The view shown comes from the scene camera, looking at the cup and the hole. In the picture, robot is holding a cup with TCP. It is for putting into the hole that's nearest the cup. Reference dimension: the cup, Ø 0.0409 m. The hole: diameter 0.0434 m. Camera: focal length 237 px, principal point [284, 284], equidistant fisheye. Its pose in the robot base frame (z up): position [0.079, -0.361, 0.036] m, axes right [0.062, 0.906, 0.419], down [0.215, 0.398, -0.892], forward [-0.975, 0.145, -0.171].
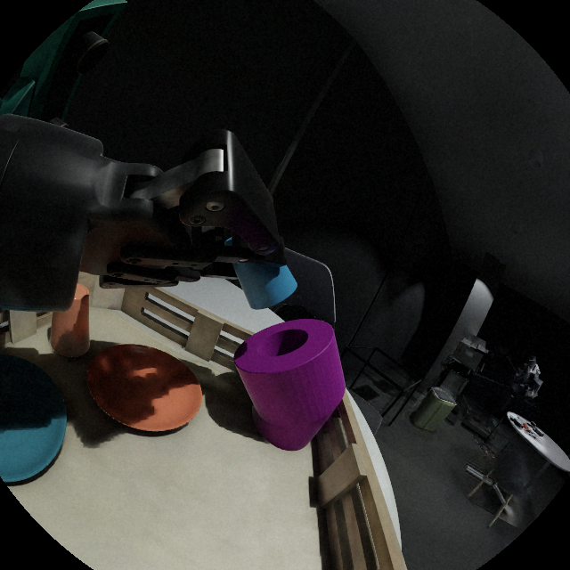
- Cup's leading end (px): [273, 294]
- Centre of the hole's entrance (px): [282, 341]
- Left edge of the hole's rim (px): [257, 349]
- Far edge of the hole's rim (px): [279, 331]
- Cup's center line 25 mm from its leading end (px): [259, 266]
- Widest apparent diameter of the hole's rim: 53 px
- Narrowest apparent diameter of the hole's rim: 23 px
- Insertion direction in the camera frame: [0.28, 0.93, 0.22]
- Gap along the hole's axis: 39 mm
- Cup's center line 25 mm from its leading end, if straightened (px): [264, 264]
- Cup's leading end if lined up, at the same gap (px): [268, 297]
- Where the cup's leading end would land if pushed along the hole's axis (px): [287, 338]
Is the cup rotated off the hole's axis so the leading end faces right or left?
Right
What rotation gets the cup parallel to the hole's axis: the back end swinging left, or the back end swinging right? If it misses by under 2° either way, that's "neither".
Right
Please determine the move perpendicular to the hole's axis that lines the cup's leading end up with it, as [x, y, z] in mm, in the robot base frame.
[4.3, -3.2, -2.8]
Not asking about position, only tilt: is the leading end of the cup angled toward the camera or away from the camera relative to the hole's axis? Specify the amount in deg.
Away, 6°
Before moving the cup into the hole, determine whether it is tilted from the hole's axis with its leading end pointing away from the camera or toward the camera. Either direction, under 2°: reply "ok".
Away
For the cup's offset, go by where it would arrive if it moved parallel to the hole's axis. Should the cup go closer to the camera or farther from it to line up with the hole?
Closer
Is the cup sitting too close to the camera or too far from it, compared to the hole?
Too far
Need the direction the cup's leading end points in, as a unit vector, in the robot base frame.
[-0.12, 0.76, -0.64]
